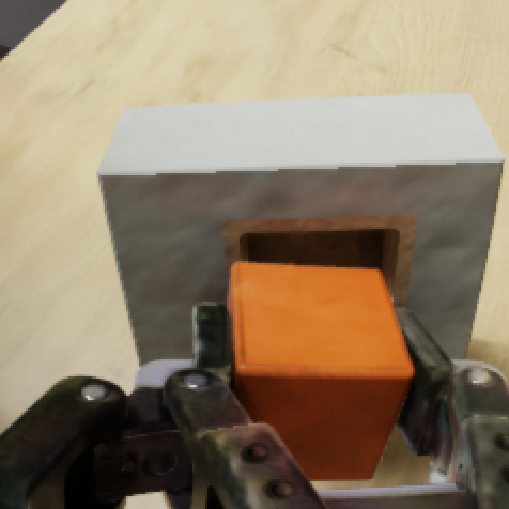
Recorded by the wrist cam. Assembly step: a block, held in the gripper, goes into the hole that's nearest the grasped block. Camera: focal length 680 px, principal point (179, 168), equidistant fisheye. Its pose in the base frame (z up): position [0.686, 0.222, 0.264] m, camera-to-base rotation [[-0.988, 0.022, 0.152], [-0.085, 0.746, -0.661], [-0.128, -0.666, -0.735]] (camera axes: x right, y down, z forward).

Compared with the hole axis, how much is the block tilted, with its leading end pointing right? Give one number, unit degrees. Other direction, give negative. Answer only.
-5
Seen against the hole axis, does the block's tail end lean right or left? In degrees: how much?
Right, 5°
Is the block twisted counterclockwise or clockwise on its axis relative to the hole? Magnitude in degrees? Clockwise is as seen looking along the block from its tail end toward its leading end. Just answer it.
Clockwise, 10°
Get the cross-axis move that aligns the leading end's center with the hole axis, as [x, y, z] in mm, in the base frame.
[-6.5, -0.1, 0.3]
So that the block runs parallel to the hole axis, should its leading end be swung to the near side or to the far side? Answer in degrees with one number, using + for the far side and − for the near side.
-3
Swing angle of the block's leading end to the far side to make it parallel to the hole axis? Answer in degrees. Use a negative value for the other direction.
-3
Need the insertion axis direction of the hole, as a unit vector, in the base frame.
[0.00, -0.96, -0.28]
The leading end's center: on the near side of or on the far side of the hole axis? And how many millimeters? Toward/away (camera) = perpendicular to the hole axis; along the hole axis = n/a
0.0 mm
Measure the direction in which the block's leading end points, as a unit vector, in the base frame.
[0.08, -0.94, -0.33]
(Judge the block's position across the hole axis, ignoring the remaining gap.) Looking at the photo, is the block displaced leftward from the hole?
Yes
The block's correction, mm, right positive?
6.5 mm
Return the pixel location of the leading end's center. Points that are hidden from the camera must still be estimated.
(296, 321)
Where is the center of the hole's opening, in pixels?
(319, 292)
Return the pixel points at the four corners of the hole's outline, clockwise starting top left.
(238, 233), (400, 227), (388, 342), (247, 346)
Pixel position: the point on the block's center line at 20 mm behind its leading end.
(304, 374)
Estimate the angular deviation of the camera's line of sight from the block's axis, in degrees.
42°
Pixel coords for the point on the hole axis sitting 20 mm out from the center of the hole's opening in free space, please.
(322, 343)
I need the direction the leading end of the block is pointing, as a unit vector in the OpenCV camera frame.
[0.04, -0.48, 0.88]
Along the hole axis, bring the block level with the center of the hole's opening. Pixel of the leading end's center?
(296, 293)
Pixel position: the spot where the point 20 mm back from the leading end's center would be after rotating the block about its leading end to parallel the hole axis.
(297, 377)
